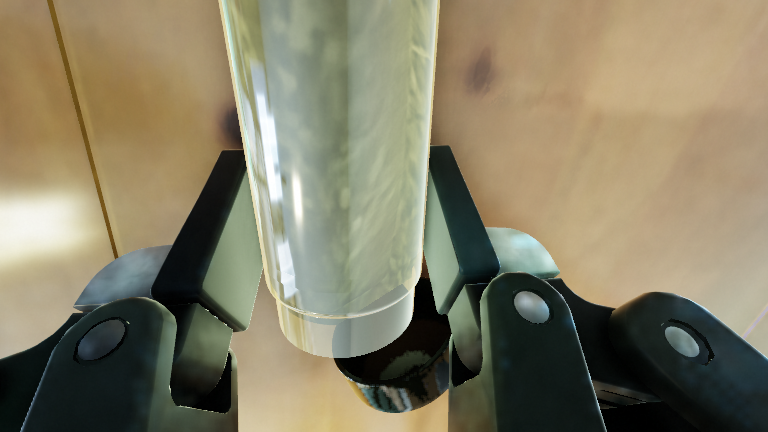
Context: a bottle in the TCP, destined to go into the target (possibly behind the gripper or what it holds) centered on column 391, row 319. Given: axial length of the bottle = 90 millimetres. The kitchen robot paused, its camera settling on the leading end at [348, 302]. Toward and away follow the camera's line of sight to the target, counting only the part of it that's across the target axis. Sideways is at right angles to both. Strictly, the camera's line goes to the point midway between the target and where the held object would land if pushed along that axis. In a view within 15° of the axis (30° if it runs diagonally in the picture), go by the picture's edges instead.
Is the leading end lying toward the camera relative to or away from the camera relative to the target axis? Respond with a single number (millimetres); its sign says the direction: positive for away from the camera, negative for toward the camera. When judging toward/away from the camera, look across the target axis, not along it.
0
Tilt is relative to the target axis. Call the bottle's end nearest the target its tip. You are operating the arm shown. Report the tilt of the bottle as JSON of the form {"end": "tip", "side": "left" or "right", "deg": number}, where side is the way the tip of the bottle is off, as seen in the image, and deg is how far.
{"end": "tip", "side": "left", "deg": 21}
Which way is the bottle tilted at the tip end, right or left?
Left
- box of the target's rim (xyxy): [334, 277, 452, 380]
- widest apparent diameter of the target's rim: 127 px
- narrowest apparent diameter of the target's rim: 92 px
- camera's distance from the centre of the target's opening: 9.5 cm
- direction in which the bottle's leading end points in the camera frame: [-0.01, 0.94, 0.35]
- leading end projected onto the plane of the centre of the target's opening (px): [366, 335]
